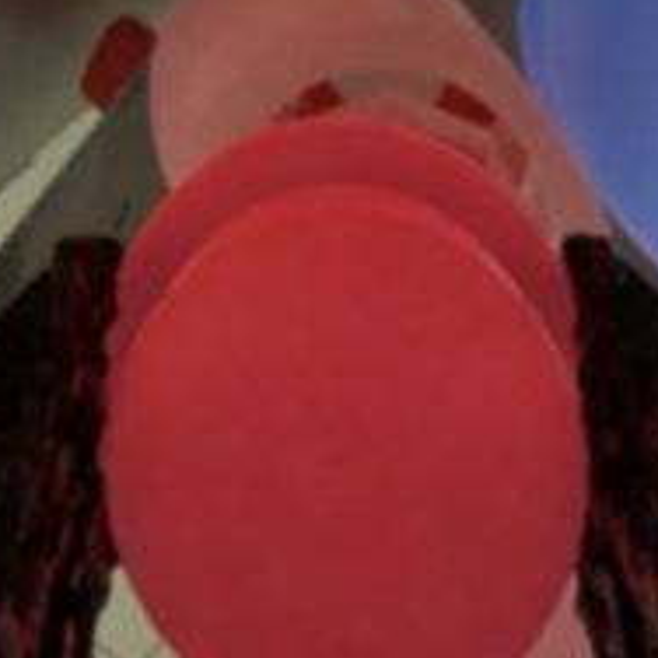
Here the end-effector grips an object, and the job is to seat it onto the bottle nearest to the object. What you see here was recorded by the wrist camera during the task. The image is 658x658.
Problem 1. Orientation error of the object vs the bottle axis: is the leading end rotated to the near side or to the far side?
Far side
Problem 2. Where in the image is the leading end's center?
(342, 354)
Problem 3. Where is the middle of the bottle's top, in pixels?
(389, 256)
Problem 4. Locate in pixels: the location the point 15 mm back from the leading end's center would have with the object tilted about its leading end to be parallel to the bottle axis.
(341, 439)
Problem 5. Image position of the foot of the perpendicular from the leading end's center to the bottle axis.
(400, 356)
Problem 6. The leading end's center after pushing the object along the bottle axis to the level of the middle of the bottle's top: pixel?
(343, 254)
